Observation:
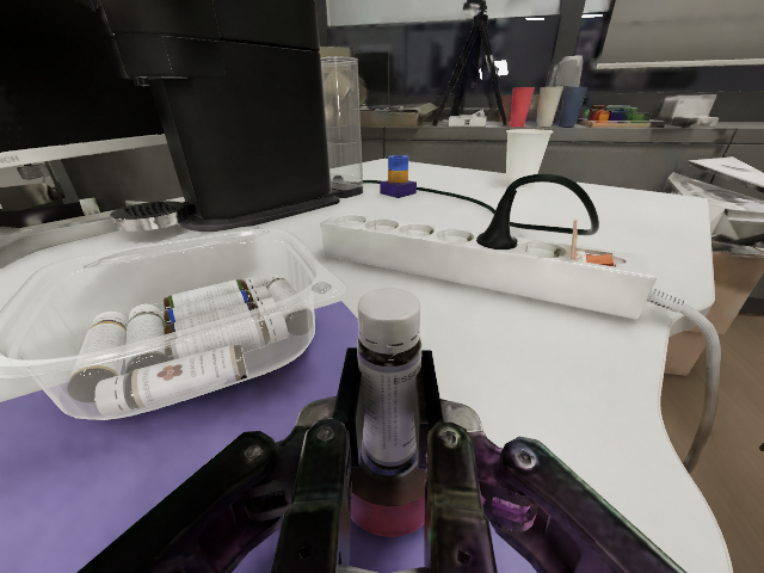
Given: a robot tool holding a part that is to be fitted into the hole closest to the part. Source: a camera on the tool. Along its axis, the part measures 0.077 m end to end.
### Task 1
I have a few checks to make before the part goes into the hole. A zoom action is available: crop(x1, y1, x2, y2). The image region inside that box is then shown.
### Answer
crop(240, 273, 540, 573)
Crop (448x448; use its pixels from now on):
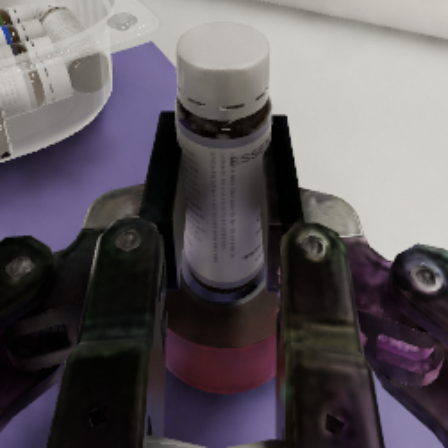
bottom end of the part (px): (224, 258)
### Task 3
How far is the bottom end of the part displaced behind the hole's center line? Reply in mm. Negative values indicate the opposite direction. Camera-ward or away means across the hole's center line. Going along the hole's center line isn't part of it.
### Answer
-1.7
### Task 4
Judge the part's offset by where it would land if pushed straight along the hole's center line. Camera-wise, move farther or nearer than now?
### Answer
Farther
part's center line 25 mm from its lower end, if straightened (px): (225, 202)
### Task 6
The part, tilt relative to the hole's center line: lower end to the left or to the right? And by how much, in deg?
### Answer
1 deg right
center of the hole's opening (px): (224, 258)
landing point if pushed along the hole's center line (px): (224, 263)
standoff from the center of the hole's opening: 2.4 mm
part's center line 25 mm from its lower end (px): (224, 201)
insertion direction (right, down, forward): [0.01, 0.87, 0.49]
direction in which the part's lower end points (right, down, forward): [0.02, 0.87, 0.49]
